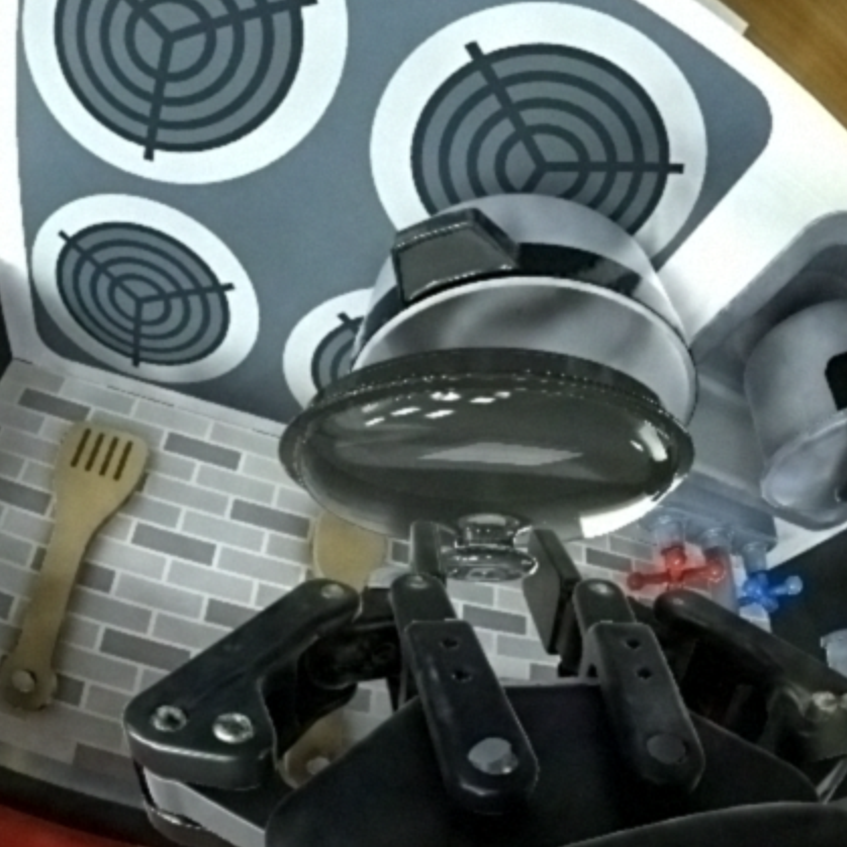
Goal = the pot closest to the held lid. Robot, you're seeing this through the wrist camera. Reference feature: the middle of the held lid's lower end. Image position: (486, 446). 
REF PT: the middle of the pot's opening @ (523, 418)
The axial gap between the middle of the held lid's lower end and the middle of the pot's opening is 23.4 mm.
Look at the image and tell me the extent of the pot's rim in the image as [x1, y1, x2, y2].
[355, 286, 689, 502]
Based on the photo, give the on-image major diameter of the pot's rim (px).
334 px
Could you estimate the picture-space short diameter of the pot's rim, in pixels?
215 px
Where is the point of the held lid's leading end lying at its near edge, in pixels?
(474, 344)
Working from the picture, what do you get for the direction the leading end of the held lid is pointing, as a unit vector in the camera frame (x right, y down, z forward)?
[0.06, -0.92, 0.38]
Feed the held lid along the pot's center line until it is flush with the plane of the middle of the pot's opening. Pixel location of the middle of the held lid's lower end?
(486, 387)
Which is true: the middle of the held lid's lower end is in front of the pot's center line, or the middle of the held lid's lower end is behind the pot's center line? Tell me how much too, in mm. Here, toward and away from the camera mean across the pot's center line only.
in front, 16.6 mm
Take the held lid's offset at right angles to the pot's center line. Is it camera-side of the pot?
Yes.
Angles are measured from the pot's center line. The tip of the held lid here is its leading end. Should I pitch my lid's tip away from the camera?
Yes.
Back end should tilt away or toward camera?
toward
